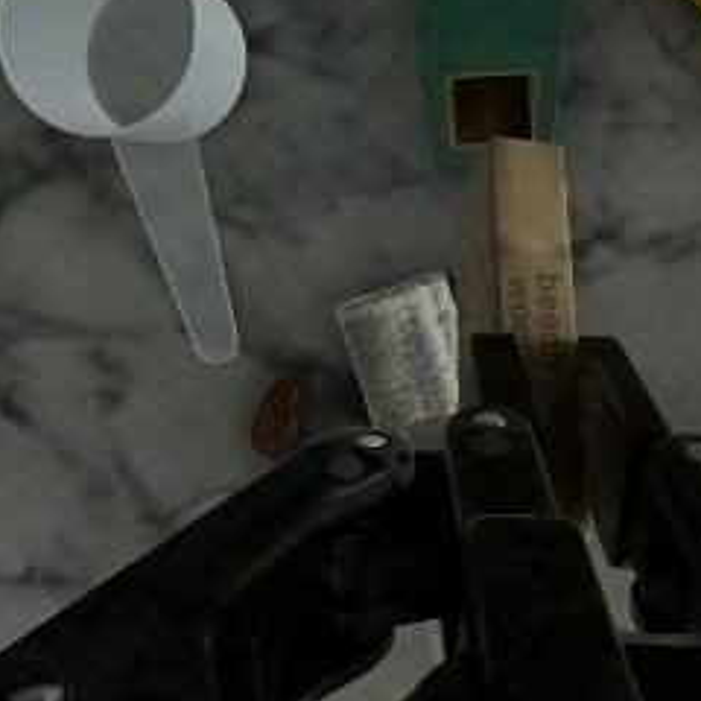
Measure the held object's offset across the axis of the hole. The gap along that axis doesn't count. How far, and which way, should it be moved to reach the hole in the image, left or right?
2.3 mm left
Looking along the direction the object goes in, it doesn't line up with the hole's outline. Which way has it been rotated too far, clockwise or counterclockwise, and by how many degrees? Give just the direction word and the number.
clockwise 19.3
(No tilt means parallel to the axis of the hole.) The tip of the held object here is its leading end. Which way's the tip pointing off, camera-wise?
Away from the camera.
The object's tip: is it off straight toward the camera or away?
Away, by 4.5°.
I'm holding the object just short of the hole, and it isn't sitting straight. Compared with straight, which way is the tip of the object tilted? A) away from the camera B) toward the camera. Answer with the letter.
A
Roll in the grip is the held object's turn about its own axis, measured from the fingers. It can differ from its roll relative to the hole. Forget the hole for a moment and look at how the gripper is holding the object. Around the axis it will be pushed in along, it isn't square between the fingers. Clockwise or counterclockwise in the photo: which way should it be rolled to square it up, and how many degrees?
counterclockwise, 10.3 degrees
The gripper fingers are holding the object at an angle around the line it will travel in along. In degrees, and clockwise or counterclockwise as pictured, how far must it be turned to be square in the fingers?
10.3 degrees, counterclockwise
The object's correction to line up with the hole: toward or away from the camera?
Away
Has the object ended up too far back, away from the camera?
No
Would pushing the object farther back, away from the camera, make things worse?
No
